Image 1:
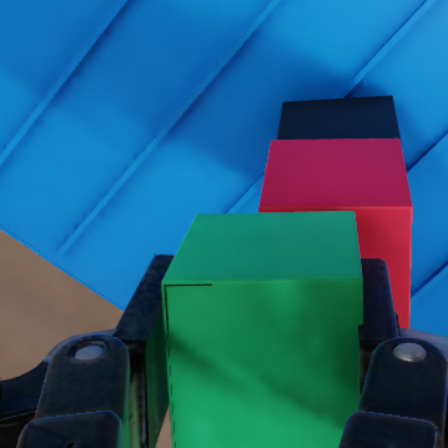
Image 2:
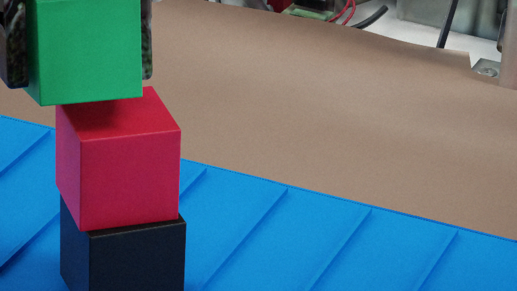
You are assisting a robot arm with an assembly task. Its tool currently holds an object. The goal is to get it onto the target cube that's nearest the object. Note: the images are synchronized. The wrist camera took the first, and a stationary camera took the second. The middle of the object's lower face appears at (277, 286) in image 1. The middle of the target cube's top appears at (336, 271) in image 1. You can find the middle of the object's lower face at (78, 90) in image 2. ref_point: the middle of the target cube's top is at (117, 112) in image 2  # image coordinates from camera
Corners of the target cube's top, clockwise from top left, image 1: (257, 206), (413, 205), (410, 331), (265, 331)
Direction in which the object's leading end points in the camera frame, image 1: [0.03, -0.17, 0.99]
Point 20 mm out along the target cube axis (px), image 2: (118, 59)
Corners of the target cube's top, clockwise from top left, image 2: (54, 95), (152, 84), (182, 129), (80, 141)
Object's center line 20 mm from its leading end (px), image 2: (76, 32)
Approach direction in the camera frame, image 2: [-0.05, 0.89, 0.46]
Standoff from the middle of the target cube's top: 0.88 cm
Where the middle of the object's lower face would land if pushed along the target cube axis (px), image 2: (78, 113)
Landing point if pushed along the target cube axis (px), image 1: (280, 263)

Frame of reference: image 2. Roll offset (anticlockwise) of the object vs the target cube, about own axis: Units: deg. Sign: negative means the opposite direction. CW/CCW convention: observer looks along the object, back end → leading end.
0

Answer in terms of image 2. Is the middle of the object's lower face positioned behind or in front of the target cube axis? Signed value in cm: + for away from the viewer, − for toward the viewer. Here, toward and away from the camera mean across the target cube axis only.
-0.12

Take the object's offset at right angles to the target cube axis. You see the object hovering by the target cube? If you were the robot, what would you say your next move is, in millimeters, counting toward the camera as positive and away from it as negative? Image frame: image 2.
-1.2 mm

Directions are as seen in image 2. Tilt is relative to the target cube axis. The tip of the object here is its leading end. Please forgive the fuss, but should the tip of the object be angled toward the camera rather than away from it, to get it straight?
No

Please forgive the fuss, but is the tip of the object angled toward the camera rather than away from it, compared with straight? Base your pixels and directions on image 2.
Yes

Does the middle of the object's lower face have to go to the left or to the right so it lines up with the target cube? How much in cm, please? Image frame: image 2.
1.34 cm right

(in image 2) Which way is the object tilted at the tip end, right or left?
Right

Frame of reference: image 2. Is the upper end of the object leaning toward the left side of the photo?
Yes
